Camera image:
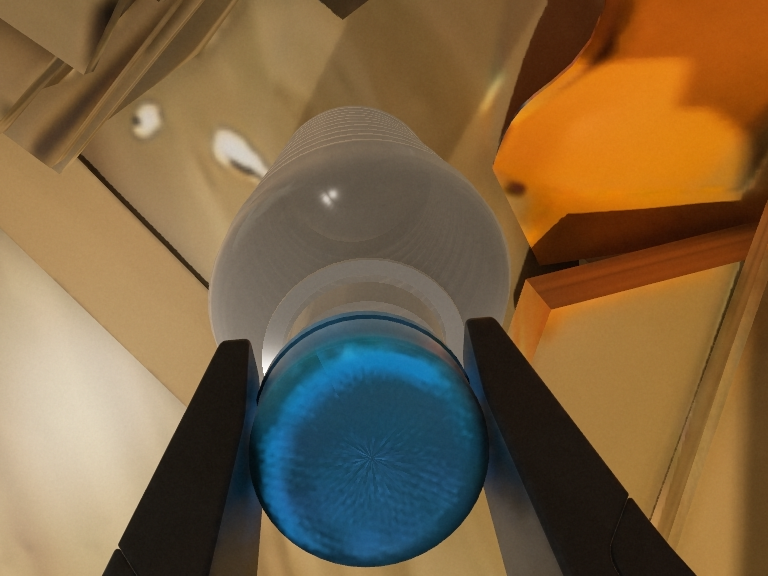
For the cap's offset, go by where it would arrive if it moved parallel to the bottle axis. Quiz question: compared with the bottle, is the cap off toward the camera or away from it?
Away from it

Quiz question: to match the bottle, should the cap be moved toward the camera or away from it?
Toward it

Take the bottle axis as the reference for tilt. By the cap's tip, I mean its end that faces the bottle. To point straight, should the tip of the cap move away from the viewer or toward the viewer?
toward

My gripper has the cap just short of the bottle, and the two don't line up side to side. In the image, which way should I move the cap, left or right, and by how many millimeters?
Right, 0.8 mm
